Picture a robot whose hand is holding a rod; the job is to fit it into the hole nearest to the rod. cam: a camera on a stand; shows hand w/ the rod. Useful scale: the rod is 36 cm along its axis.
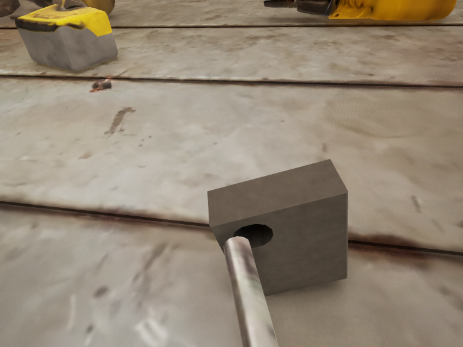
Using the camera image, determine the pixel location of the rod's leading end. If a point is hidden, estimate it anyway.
[236, 244]

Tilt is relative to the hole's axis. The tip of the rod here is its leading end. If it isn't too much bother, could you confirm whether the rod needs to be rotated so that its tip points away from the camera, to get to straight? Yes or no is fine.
No

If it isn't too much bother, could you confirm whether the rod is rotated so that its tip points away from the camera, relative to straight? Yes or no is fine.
Yes

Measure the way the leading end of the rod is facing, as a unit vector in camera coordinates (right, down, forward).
[-0.10, -0.61, 0.79]

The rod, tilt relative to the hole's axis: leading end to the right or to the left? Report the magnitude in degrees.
Left, 1°

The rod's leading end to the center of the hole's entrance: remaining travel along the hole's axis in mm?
5 mm

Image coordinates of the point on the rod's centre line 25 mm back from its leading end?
[246, 314]

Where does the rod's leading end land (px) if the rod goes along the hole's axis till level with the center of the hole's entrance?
[234, 232]

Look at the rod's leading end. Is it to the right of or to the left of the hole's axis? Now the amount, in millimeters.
Left, 6 mm

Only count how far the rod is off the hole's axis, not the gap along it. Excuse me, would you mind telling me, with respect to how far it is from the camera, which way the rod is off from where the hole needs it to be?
Too near the camera

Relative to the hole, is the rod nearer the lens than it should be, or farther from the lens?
Nearer

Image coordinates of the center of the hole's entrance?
[252, 236]

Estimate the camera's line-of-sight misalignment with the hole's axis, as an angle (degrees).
54°

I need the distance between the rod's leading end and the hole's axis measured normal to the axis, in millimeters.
8 mm
